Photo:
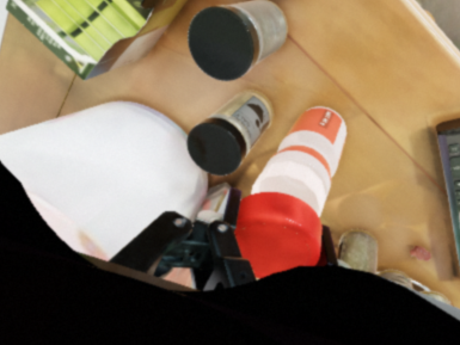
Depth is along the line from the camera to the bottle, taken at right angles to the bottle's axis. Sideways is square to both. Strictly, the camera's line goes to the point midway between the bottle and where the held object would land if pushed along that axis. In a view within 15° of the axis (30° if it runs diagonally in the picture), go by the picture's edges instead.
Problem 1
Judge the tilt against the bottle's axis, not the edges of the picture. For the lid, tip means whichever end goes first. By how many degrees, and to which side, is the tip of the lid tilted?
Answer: 9.7° to the left

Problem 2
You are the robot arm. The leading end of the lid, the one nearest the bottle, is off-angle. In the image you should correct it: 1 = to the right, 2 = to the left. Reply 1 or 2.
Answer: 1

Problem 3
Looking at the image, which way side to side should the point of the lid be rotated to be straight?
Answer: Right

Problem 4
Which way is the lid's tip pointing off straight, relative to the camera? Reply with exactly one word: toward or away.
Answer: toward

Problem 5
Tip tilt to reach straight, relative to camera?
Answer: 2.5° away from the camera.
